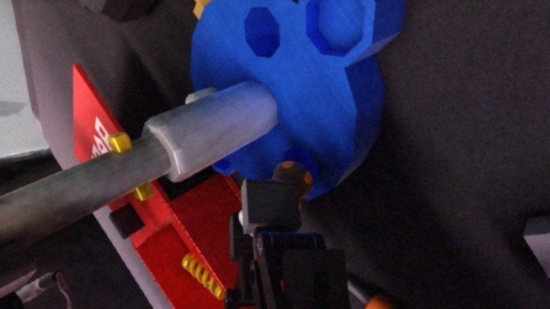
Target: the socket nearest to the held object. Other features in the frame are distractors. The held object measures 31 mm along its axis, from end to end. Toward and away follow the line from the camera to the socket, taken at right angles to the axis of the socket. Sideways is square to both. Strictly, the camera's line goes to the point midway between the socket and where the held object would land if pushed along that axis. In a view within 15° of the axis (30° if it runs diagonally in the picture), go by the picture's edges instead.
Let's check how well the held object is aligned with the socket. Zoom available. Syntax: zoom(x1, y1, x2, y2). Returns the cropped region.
zoom(250, 130, 350, 230)
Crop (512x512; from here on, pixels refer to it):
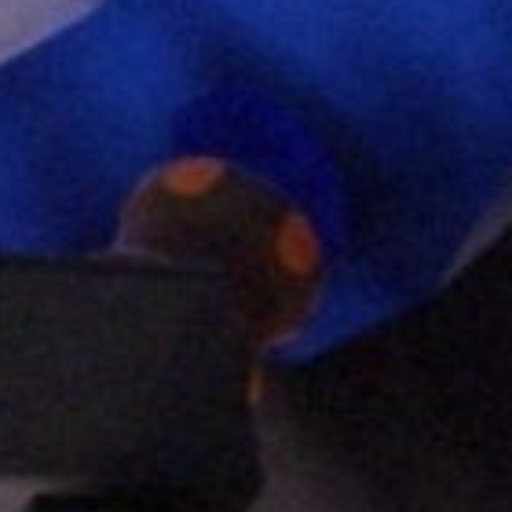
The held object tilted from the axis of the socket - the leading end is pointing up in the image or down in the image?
Up
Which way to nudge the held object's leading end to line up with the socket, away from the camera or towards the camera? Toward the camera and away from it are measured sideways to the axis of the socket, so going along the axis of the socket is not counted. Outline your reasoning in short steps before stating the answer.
Leading end at (235, 233), socket at (254, 182)
Gap along the axis ≈ 6.3 mm
Pushed straight in, it lands at (279, 200)
Its miss has a component of 9.2 px towards the camera
Scale that way ≈ 7.52 px/mm
Offset = 9.2 / 7.52 = 1.2 mm
So: Away
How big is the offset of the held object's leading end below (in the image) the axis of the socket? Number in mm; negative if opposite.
2.6
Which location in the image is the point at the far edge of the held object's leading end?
(182, 273)
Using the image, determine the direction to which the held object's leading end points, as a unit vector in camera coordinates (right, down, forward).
[0.49, -0.57, 0.65]
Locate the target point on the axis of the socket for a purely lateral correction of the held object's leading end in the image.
(210, 214)
